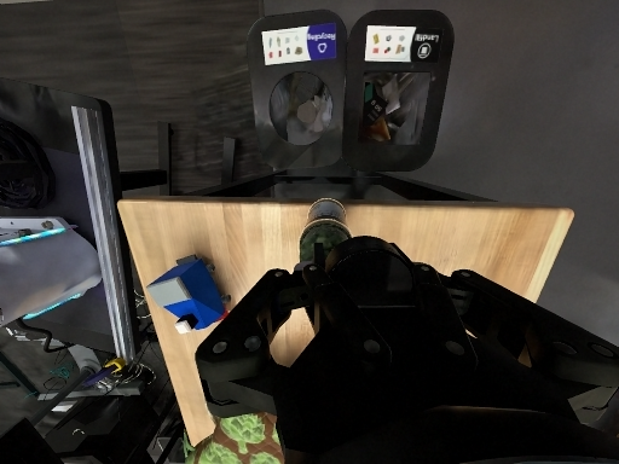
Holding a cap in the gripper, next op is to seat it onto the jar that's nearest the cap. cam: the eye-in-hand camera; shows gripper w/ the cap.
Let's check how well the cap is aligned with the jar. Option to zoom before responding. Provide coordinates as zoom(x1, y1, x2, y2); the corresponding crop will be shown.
zoom(240, 170, 440, 370)
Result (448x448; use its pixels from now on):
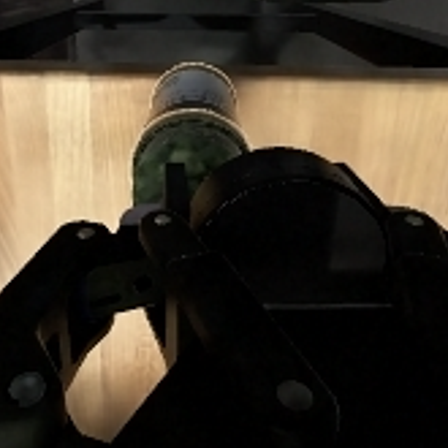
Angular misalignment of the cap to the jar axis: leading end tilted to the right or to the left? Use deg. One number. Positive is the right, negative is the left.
-3
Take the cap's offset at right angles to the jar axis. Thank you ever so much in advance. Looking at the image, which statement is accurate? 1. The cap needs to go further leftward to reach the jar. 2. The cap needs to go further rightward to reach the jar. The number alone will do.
1
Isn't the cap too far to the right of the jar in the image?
Yes
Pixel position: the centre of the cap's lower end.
(272, 228)
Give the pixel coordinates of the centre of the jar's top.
(191, 196)
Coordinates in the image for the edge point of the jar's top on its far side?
(199, 248)
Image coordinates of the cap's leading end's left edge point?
(185, 239)
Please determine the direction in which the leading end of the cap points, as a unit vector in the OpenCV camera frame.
[0.03, -0.33, 0.94]
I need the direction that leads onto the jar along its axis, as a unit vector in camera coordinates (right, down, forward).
[0.08, -0.33, 0.94]
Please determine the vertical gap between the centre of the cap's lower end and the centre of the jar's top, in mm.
26.5
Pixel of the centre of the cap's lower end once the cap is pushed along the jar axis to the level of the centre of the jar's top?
(260, 188)
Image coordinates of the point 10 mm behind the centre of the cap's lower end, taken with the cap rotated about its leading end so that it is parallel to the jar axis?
(278, 247)
